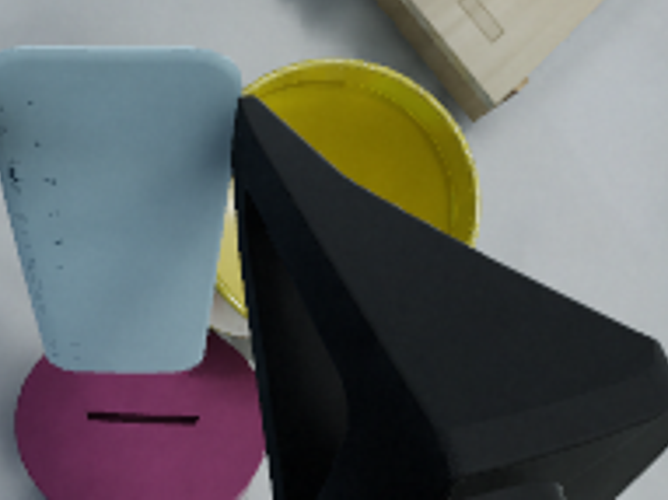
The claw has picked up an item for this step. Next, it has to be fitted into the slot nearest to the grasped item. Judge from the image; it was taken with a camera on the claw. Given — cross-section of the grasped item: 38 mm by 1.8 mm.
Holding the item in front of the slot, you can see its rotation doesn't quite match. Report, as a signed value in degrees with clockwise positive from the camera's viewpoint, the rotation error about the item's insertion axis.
-4 degrees
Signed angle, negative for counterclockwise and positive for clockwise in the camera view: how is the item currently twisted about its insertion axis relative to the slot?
-4°
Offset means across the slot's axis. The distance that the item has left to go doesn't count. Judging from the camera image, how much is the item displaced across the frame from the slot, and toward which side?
3.4 mm toward the left
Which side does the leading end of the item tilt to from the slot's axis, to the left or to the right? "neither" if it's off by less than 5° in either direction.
neither
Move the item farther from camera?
Yes
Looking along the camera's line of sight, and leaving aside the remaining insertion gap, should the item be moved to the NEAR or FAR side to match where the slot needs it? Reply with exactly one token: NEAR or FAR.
FAR
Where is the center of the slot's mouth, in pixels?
(141, 418)
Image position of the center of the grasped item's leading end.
(125, 371)
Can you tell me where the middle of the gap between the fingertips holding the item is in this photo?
(112, 130)
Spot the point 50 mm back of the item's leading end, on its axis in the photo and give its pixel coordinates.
(120, 287)
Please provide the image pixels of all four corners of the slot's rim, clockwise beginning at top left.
(85, 410), (198, 415), (198, 425), (84, 420)
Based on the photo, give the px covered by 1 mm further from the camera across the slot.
2.5
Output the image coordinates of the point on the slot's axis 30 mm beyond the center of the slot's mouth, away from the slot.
(139, 393)
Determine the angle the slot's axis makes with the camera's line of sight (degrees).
17°
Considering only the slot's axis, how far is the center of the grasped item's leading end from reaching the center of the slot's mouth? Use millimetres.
Unclear from this far: roughly 64 to 95 mm. A closer look would help.
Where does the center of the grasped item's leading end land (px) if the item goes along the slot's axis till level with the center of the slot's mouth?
(135, 453)
